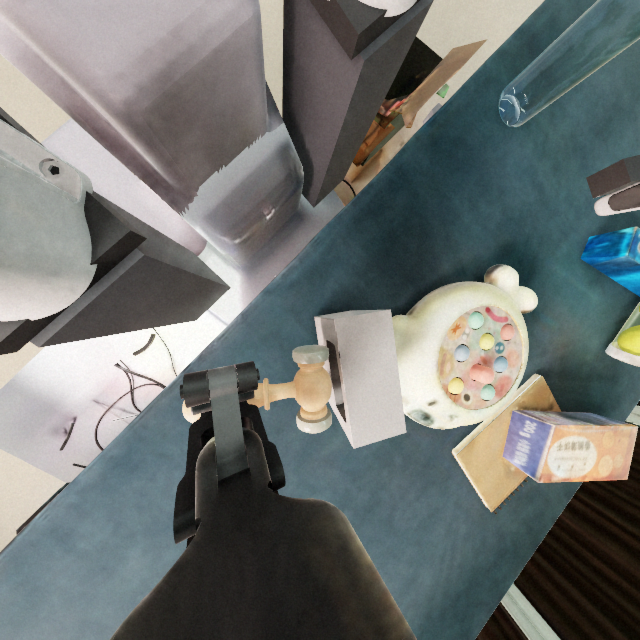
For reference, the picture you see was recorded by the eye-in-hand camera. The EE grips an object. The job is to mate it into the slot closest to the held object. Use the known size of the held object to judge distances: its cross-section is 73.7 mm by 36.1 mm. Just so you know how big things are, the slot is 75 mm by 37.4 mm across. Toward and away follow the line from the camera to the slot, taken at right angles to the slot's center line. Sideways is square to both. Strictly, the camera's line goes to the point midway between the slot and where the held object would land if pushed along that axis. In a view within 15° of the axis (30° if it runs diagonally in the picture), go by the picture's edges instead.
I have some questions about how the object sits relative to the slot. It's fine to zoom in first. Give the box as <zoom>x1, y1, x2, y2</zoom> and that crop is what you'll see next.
<zoom>150, 270, 440, 560</zoom>
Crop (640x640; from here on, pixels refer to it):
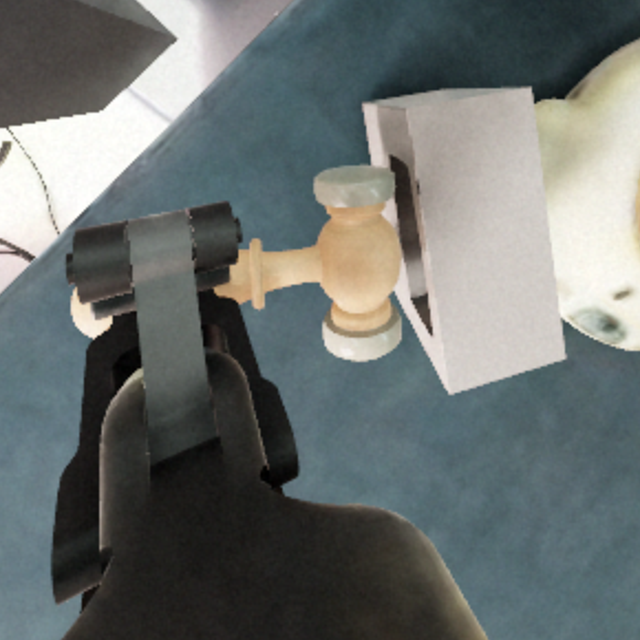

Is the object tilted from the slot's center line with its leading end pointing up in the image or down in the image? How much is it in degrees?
Down, 4°

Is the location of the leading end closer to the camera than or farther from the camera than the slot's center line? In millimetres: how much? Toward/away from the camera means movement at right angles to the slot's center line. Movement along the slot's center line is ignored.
Can't tell exactly from this view: probably between 11.0 mm closer and 9.0 mm farther. I'd look again from closer, or from another side.

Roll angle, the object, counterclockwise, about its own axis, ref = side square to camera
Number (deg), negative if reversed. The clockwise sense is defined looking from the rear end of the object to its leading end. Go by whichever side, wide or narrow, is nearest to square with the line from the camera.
-23

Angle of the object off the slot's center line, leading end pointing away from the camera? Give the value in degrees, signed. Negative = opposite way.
6

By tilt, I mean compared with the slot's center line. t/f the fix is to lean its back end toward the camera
false

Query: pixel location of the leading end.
x=398, y=249

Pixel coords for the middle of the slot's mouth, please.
x=409, y=240

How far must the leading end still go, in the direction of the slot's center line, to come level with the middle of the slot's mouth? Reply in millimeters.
5.9 mm

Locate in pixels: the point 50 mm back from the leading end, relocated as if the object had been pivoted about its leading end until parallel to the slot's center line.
x=283, y=276

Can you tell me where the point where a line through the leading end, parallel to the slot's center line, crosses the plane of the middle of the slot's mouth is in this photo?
x=411, y=246

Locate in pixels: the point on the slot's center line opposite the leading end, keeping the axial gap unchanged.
x=396, y=243
